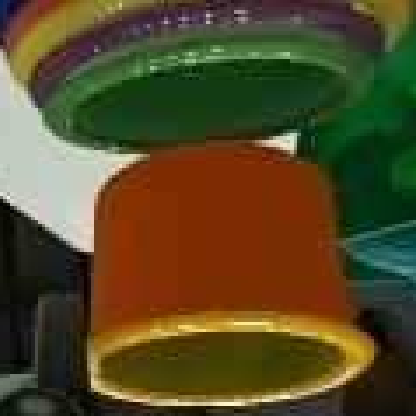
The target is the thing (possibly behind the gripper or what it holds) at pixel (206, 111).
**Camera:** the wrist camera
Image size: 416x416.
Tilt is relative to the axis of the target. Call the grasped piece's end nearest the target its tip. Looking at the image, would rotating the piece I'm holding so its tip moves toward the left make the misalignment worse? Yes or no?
No
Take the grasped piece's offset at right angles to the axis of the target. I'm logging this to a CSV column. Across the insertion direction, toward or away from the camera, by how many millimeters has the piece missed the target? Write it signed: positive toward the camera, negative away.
-12.5
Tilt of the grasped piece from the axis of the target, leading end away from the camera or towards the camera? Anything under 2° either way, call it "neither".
Away
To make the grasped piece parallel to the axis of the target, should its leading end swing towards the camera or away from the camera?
Towards
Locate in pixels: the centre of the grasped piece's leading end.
(210,191)
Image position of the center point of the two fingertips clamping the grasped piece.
(211,342)
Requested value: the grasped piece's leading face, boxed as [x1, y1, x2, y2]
[100, 135, 323, 235]
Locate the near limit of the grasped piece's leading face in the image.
(206,136)
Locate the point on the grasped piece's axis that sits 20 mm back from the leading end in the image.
(215,295)
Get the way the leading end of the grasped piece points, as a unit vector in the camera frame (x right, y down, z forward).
[-0.01, -0.95, 0.30]
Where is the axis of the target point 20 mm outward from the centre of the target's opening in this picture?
(218,228)
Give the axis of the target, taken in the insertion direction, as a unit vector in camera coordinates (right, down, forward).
[-0.09, -0.99, 0.07]
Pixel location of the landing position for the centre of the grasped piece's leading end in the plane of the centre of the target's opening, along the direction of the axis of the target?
(204,132)
